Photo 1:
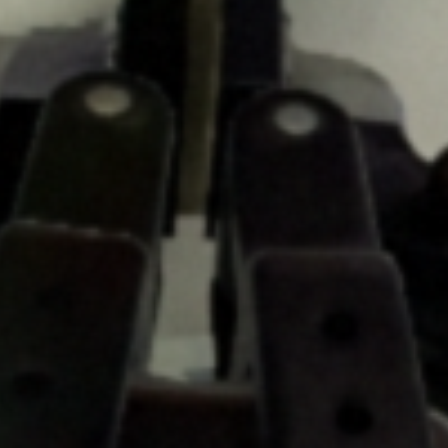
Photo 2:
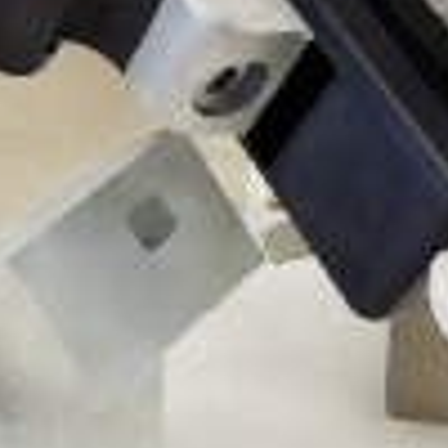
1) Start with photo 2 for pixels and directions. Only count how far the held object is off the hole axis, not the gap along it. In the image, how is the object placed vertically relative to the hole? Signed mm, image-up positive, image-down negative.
-7.3 mm
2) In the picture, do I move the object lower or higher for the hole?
Move it higher in the picture.
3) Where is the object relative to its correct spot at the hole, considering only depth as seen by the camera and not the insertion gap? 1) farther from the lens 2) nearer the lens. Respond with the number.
1
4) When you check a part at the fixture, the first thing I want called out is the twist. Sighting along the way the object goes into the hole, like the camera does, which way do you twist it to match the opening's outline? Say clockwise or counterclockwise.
counterclockwise
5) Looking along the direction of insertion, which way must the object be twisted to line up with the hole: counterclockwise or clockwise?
counterclockwise
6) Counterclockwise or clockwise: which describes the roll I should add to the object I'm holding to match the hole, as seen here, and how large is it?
Counterclockwise, 12°.
